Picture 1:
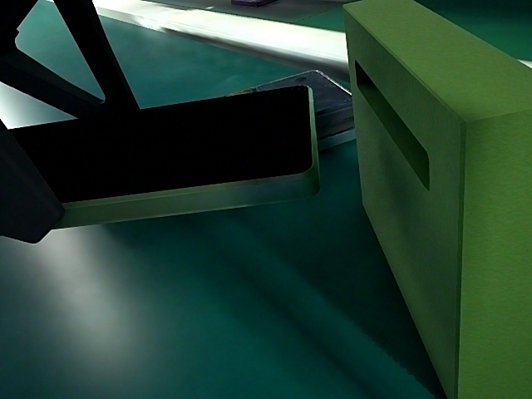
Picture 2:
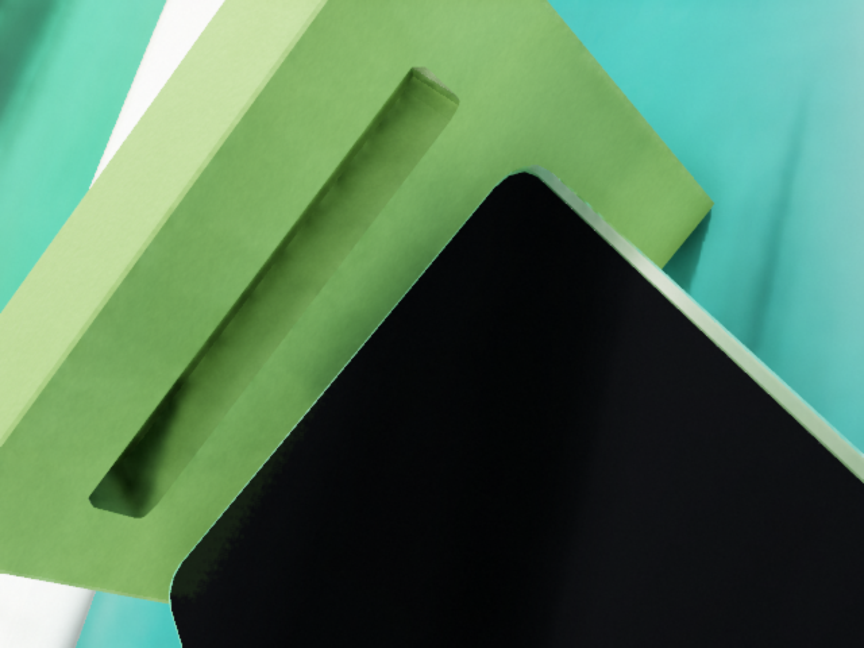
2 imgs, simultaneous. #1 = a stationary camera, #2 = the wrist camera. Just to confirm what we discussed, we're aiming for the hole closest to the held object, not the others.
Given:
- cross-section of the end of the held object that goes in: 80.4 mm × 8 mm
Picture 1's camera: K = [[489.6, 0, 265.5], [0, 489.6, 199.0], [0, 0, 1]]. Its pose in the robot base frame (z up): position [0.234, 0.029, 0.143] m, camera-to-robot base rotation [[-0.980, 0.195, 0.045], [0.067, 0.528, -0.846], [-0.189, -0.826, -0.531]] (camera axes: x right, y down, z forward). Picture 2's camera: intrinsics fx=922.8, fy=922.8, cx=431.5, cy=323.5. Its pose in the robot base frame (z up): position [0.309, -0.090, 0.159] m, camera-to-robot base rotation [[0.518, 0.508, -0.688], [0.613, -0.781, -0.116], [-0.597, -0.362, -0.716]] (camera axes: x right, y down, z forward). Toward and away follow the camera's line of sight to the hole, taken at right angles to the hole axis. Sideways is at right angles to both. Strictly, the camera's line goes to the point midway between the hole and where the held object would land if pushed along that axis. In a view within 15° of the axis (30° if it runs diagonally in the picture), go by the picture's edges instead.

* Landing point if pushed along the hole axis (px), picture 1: (384, 114)
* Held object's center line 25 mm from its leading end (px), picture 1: (241, 139)
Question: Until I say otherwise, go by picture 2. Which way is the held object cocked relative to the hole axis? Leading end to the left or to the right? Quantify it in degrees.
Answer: 6 deg right
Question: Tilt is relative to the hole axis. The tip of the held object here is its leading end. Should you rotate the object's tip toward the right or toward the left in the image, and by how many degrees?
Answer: Toward the left, 6°
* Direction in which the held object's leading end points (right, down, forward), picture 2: [-0.44, -0.59, 0.68]
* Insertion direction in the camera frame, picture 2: [-0.52, -0.51, 0.69]
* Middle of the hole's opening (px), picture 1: (384, 112)
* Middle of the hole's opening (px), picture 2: (272, 304)
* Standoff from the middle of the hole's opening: 22.8 mm
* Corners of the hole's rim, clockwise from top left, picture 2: (417, 59), (464, 102), (144, 520), (82, 504)
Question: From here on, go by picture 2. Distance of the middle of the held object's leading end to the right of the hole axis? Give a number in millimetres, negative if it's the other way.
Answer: 0.2
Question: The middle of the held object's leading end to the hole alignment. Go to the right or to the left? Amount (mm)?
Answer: 0.2 mm left
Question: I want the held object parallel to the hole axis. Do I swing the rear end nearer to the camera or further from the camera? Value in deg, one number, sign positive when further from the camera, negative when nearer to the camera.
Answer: -1
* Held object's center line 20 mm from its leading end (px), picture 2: (404, 494)
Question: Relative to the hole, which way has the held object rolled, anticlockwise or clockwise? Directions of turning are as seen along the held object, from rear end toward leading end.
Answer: Anticlockwise
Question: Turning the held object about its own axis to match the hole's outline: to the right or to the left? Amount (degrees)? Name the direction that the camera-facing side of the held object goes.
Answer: 4 deg right
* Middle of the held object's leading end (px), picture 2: (343, 389)
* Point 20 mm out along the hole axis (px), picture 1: (324, 124)
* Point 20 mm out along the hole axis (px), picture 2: (330, 376)
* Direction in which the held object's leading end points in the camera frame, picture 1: [0.98, -0.12, -0.13]
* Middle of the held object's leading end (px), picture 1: (315, 128)
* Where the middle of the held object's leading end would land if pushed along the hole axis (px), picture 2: (276, 306)
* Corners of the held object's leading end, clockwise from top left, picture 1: (311, 83), (314, 102), (322, 195), (319, 169)
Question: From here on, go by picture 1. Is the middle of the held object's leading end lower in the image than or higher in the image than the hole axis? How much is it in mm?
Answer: 0.7 mm lower
